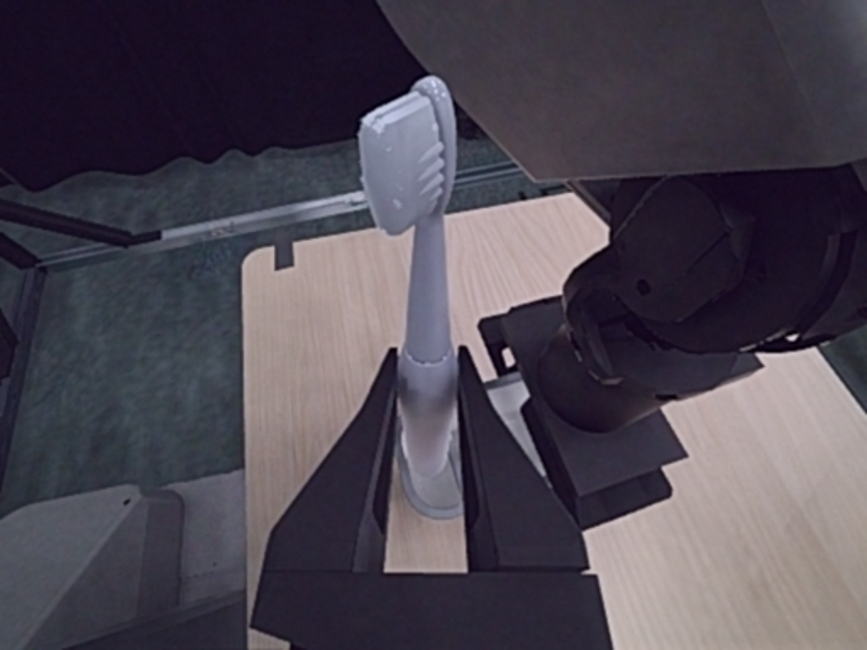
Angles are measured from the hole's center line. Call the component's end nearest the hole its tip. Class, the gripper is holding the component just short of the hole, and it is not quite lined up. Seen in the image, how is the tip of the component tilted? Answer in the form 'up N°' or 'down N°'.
down 5°
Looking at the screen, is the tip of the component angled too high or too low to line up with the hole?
Too low
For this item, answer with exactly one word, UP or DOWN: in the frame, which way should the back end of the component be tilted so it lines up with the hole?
DOWN
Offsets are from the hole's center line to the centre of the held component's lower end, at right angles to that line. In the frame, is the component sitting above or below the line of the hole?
Below
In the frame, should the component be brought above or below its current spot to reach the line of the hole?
Above
